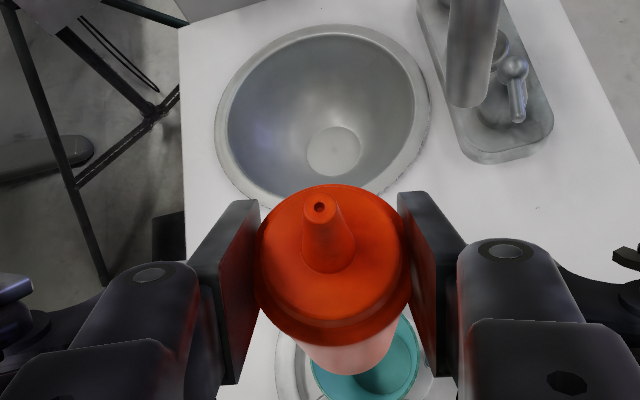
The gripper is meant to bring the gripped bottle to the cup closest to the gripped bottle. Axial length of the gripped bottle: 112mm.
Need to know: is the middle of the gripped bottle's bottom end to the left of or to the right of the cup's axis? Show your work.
Leading end at [346, 325], cup at [363, 353]
Gap along the axis ≈ 36.9 mm
Pushed straight in, it lands at [360, 336]
Its miss has a component of 2.0 px to the left
Scale that way ≈ 2.25 px/mm
Offset = 2.0 / 2.25 = 0.9 mm
Answer: Left
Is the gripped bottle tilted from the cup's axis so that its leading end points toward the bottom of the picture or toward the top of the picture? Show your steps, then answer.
Leading end at [346, 325]
50 mm back along its center line: [339, 296]
If it were straight, that would be at [314, 302]
The difference has a component of 6.2 px toward the top of the picture
At about 3.63 px/mm, that's 6.2 / 3.63 = 1.7 mm
Its tail end leans asin(1.7 / 50) = 2° that way, so its leading end points toward the bottom of the picture
Answer: Down
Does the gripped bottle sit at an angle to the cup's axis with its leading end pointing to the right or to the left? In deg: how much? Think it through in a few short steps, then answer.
Leading end at [346, 325]
50 mm back along its center line: [339, 296]
If it were straight, that would be at [314, 302]
The difference has a component of 24.4 px to the right
At about 3.53 px/mm, that's 24.4 / 3.53 = 6.9 mm
Its tail end leans asin(6.9 / 50) = 8° that way, so its leading end points to the left
Answer: 8° left
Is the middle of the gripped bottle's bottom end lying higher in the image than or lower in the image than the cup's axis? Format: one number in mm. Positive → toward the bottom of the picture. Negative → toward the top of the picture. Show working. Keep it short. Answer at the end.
Leading end at [346, 325], cup at [363, 353]
Gap along the axis ≈ 36.9 mm
Pushed straight in, it lands at [360, 336]
Its miss has a component of 17.1 px toward the top of the picture
Scale that way ≈ 2.36 px/mm
Offset = 17.1 / 2.36 = 7.2 mm
Answer: -7.2
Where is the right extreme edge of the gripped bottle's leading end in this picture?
[393, 325]
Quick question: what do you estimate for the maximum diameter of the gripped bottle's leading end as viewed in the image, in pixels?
96
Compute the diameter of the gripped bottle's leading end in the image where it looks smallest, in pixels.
93
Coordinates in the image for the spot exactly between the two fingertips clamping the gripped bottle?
[331, 238]
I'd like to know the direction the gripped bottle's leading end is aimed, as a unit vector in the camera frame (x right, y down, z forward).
[0.09, 0.41, 0.91]
